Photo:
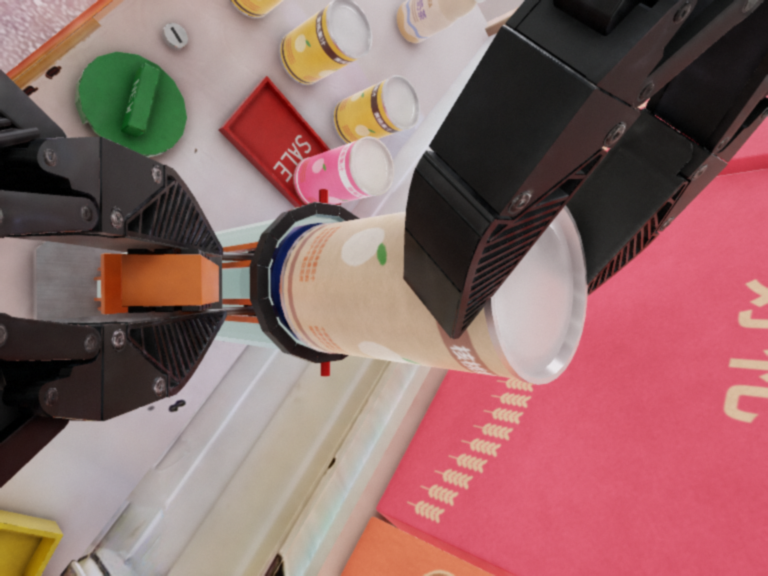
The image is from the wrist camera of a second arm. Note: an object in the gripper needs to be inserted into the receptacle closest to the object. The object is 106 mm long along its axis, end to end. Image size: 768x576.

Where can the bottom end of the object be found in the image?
(335, 288)
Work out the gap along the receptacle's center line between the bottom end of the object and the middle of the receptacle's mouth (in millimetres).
9.7 mm
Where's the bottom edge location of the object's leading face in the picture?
(337, 353)
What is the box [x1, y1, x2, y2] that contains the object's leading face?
[280, 223, 382, 353]
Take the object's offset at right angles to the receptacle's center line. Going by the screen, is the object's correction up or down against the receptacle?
The correction is up on the screen.
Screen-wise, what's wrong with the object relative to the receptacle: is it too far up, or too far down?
It's too far down on the screen.
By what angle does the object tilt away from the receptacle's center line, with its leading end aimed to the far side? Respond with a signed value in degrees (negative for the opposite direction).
-1
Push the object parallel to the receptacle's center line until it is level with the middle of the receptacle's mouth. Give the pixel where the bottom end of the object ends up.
(323, 288)
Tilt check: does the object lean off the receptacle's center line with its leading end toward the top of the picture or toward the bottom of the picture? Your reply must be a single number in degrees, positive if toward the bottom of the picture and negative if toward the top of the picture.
0
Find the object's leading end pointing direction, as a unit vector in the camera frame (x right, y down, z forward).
[-0.70, 0.01, 0.72]
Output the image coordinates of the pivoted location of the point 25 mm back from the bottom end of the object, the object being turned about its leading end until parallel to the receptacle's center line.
(371, 287)
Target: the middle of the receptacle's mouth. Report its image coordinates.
(328, 282)
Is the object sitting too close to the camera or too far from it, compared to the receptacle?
Too close
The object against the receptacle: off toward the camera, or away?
toward the camera
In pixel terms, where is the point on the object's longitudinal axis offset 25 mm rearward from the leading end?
(371, 287)
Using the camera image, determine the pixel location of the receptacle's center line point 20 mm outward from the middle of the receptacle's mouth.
(355, 281)
